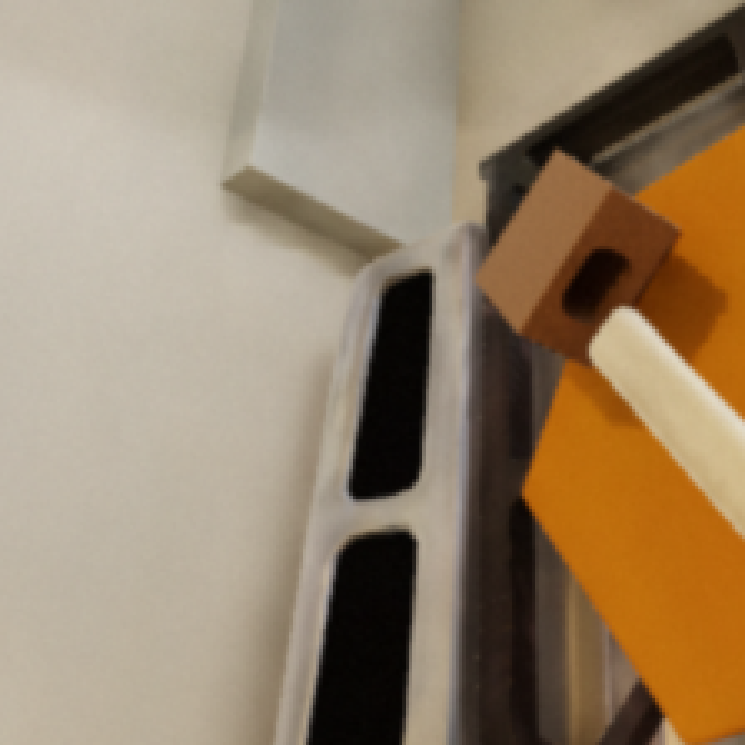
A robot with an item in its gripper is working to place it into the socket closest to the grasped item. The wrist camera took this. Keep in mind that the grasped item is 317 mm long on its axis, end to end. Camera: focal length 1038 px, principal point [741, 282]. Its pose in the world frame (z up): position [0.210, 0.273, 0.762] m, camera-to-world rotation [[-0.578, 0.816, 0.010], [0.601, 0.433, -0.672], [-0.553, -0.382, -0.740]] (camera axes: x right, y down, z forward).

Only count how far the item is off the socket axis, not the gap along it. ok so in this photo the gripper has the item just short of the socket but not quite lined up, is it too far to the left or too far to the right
too far to the left
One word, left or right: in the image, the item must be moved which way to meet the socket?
right
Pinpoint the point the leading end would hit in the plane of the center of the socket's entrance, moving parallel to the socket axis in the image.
[580, 302]
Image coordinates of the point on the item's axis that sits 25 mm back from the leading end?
[662, 387]
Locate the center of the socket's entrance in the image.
[597, 286]
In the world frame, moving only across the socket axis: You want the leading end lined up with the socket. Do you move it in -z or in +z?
-z
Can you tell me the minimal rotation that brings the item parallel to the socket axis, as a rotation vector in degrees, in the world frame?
[12, -1, 4]
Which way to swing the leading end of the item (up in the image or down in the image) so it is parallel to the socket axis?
Down
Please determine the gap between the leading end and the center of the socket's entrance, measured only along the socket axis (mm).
20 mm
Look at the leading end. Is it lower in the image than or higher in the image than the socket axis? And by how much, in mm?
Lower, 3 mm
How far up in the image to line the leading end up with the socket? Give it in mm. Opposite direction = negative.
3
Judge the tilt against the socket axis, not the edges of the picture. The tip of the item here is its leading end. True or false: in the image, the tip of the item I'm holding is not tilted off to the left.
False
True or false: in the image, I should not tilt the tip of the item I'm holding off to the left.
True
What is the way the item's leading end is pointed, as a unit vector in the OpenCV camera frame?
[-0.55, -0.46, 0.69]
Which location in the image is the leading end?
[608, 330]
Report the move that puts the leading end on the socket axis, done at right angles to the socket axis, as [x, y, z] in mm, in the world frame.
[-5.5, 0.2, -1.4]
